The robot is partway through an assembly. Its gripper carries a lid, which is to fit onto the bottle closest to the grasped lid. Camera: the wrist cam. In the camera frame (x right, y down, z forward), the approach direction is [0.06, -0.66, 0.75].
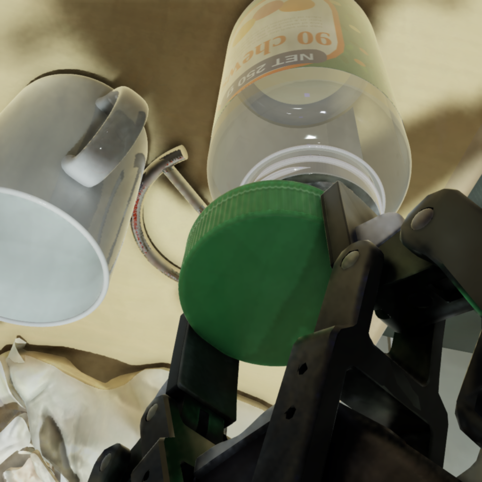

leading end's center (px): (275, 260)
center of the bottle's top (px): (310, 231)
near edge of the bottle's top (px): (310, 172)
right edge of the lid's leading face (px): (367, 258)
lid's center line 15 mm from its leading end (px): (275, 289)
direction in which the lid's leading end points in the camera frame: [0.05, -0.54, 0.84]
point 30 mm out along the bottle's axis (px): (314, 294)
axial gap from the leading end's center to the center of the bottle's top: 17.2 mm
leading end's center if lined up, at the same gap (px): (312, 265)
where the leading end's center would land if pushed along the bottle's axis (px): (276, 226)

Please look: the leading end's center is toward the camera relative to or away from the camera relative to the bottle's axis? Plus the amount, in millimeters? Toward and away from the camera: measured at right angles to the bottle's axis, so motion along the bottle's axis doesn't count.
toward, 2.4 mm

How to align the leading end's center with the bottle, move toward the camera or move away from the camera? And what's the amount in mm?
away, 2.4 mm

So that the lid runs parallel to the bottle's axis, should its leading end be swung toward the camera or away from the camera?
toward

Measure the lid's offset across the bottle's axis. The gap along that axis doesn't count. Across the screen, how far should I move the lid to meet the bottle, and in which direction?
11.9 mm to the right

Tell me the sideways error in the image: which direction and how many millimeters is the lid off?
Left, 11.9 mm
